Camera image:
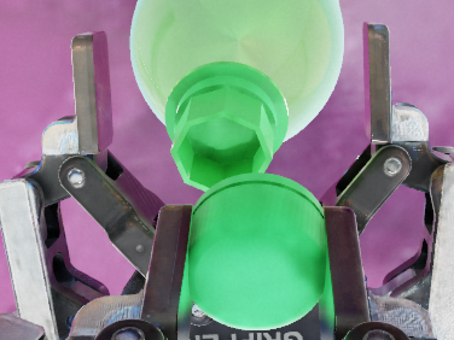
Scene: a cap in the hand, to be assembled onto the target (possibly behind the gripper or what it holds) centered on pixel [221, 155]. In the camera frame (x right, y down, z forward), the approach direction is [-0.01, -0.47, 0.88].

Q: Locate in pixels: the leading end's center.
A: (258, 229)
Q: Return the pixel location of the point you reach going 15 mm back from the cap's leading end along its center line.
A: (255, 276)
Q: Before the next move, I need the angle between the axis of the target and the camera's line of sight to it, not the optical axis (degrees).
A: 32°
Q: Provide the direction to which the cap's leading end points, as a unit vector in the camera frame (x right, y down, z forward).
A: [-0.02, -0.49, 0.87]
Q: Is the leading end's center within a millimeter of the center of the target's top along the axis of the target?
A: No
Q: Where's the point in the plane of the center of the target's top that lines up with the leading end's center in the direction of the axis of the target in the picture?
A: (263, 158)
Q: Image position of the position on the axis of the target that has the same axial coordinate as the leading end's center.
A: (211, 226)
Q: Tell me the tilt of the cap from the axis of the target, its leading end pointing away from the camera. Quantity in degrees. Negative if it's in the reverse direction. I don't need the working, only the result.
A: -1
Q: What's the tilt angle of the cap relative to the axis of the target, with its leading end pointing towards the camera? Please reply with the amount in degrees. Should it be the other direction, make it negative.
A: 1
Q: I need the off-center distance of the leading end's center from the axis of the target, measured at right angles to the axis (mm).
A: 10.1 mm
